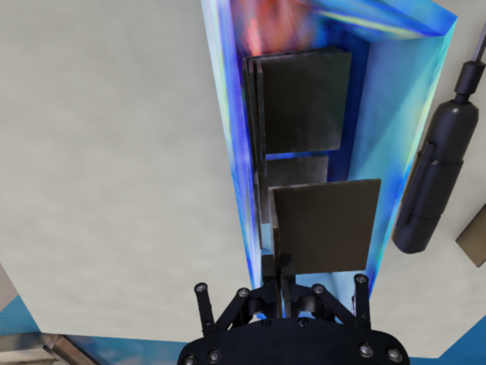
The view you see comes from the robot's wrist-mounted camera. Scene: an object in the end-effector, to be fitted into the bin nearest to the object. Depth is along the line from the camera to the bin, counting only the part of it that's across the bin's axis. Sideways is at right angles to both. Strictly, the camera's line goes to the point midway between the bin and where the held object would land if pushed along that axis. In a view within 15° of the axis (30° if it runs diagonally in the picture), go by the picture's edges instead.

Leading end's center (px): (320, 231)
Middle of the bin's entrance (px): (320, 224)
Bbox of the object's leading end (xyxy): [267, 177, 380, 273]
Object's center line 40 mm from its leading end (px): (336, 276)
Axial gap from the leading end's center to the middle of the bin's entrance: 12.2 mm
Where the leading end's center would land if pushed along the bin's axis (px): (316, 219)
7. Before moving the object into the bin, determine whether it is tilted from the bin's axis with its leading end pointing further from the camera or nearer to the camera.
Further
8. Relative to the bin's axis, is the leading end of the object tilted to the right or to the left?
Left
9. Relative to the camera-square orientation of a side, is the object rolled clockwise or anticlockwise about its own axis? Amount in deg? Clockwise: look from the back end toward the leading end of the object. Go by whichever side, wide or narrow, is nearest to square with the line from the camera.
Clockwise, 16.8°
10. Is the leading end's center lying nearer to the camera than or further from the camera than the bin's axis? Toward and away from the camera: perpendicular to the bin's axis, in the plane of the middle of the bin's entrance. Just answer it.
Nearer
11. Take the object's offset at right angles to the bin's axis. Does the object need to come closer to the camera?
No.
